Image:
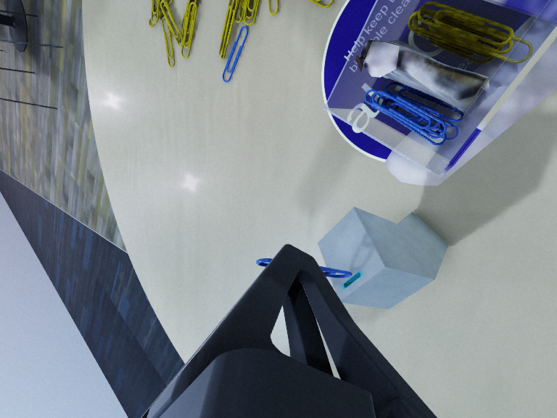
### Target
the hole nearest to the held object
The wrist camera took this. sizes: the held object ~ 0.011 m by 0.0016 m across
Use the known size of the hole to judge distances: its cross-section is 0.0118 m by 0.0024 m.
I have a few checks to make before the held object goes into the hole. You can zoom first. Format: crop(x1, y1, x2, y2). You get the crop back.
crop(310, 210, 410, 310)
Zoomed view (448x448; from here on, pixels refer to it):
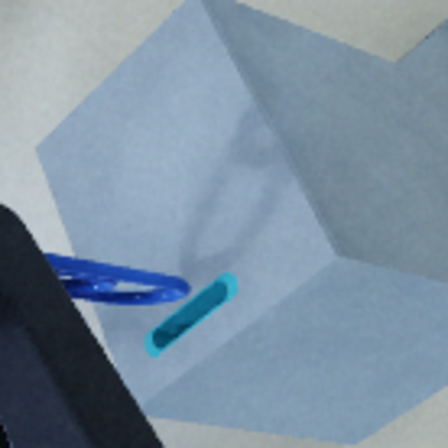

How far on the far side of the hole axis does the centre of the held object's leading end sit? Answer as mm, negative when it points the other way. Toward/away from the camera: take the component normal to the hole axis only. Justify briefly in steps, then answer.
Leading end at (173, 295), hole at (189, 315)
Gap along the axis ≈ 2.0 mm
Pushed straight in, it lands at (186, 298)
Its miss has a component of 5.5 px to the far side
Scale that way ≈ 7.12 px/mm
Offset = 5.5 / 7.12 = 0.8 mm
=> 0.8

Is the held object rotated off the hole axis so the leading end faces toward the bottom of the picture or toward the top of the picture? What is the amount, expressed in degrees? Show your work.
Leading end at (173, 295)
10 mm back along its center line: (106, 284)
If it were straight, that would be at (106, 281)
The difference has a component of 2.6 px toward the bottom of the picture
At about 9.84 px/mm, that's 2.6 / 9.84 = 0.3 mm
Its rear end leans asin(0.3 / 10) = 2° that way, so its leading end points toward the top of the picture
=> Up, 2°

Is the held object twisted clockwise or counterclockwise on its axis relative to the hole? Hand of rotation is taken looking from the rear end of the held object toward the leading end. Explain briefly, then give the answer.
Across its leading end, its midline runs from (172, 288) to (174, 303)
Matched to the hole, that would run from (170, 289) to (176, 302)
So it's rolled about 24° clockwise
=> Clockwise

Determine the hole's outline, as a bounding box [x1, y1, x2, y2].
[153, 280, 227, 349]

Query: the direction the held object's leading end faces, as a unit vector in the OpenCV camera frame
[0.82, 0.24, 0.52]

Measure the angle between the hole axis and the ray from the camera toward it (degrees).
42°

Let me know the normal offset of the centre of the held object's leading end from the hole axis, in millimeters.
1.9 mm
